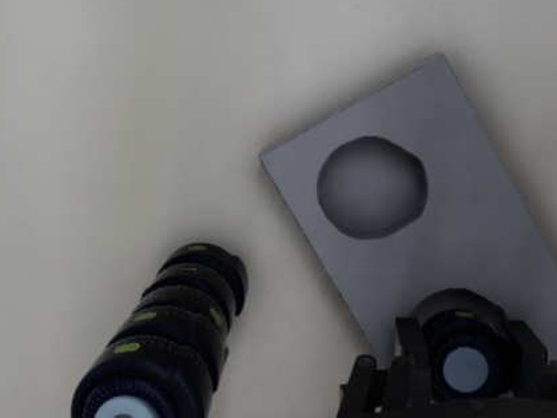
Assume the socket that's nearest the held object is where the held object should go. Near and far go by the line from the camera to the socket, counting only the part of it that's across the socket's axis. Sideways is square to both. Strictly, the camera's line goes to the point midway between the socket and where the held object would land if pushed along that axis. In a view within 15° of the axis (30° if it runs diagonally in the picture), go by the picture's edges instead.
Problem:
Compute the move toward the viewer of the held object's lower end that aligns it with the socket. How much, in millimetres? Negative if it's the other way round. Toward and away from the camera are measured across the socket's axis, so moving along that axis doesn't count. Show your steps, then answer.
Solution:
Leading end at (460, 352), socket at (457, 337)
Gap along the axis ≈ 3.3 mm
Pushed straight in, it lands at (457, 346)
Its miss has a component of 9.0 px away from the viewer
Scale that way ≈ 2.78 px/mm
Offset = 9.0 / 2.78 = 3.2 mm
So: 3.2
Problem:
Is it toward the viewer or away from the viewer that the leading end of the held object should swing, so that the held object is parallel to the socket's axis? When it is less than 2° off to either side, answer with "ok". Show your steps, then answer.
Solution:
If it were straight, the held object would be seen about 34° from end-on
It's seen about 27° from end-on
Its tail end leans 34 - 27 = 7° toward the viewer, so its leading end points away from the viewer
So: Toward
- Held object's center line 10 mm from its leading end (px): (467, 366)
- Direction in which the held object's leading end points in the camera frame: [0.02, 0.00, 1.00]
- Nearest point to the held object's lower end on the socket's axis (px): (459, 342)
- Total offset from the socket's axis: 3.4 mm
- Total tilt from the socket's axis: 8°
